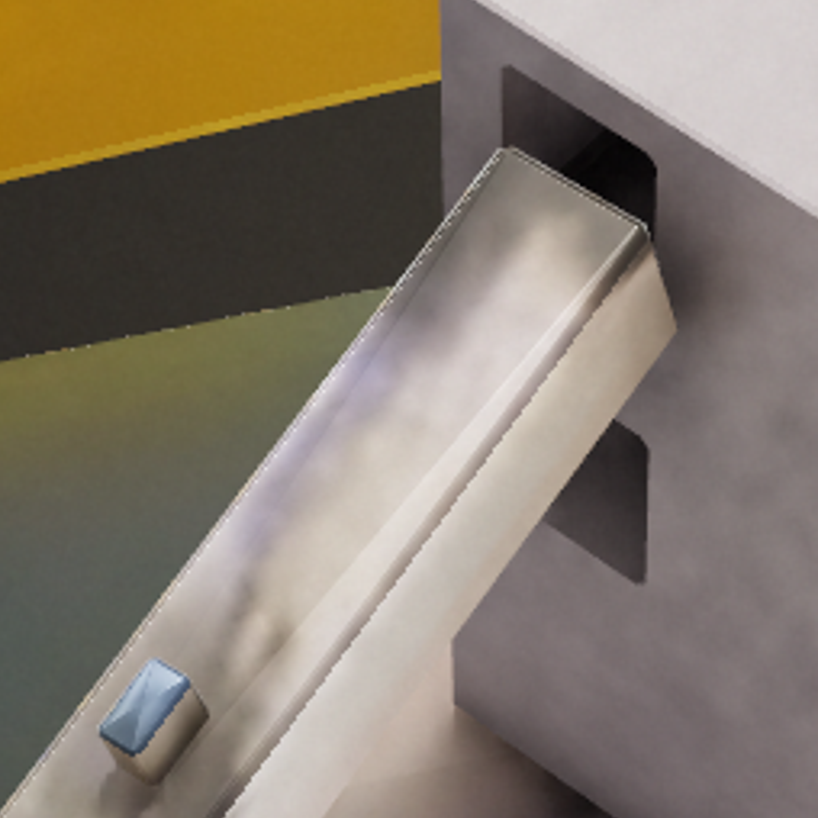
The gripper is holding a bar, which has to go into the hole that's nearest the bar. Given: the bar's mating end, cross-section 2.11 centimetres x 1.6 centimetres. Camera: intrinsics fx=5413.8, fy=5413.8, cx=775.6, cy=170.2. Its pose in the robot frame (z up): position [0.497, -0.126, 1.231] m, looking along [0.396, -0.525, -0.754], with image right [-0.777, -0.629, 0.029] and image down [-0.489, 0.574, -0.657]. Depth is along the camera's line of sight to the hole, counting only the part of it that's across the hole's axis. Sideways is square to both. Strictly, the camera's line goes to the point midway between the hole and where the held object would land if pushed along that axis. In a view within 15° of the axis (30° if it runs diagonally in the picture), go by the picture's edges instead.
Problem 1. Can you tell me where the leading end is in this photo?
(595, 232)
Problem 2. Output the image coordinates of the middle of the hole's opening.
(577, 194)
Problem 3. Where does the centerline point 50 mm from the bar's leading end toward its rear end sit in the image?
(254, 693)
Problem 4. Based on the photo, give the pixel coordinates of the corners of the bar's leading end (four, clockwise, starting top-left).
(502, 136), (653, 225), (685, 325), (539, 239)
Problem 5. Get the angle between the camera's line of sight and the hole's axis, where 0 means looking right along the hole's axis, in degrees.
60°
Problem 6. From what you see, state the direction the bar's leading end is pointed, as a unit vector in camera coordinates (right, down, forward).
[0.56, -0.77, 0.30]
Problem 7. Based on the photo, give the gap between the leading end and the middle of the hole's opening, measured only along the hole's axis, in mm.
3.5 mm
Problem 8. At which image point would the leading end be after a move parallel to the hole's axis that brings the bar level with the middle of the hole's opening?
(621, 208)
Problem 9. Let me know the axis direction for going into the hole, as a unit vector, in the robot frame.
[0.00, -1.00, 0.00]
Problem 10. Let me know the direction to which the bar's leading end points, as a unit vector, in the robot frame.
[0.06, -0.95, 0.30]
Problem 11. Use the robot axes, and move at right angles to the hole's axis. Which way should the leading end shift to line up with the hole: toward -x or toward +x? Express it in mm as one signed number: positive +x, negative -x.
5.0
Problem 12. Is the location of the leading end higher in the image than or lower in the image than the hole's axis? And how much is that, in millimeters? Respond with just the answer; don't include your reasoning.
lower, 3.5 mm
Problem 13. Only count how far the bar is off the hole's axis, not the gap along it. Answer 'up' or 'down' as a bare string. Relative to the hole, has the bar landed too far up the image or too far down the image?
down
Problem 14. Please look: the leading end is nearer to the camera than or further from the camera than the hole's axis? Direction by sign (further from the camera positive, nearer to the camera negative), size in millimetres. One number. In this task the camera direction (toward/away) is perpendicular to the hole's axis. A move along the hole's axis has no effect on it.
-4.0
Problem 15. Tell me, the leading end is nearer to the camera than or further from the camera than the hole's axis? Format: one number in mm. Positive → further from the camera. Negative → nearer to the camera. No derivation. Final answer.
-4.0
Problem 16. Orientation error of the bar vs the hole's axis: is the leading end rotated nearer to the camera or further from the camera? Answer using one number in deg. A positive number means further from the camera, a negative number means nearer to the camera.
-14
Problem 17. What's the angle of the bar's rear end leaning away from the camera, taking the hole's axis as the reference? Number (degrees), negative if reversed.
14
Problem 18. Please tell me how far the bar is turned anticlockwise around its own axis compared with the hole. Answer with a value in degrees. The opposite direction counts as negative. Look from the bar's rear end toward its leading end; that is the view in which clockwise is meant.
-2
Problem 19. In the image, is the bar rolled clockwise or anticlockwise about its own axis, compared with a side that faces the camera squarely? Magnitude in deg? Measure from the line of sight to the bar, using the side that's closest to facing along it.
anticlockwise, 21°
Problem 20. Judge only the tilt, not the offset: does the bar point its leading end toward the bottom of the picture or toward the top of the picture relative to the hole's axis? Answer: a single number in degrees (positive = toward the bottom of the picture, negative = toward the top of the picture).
-11
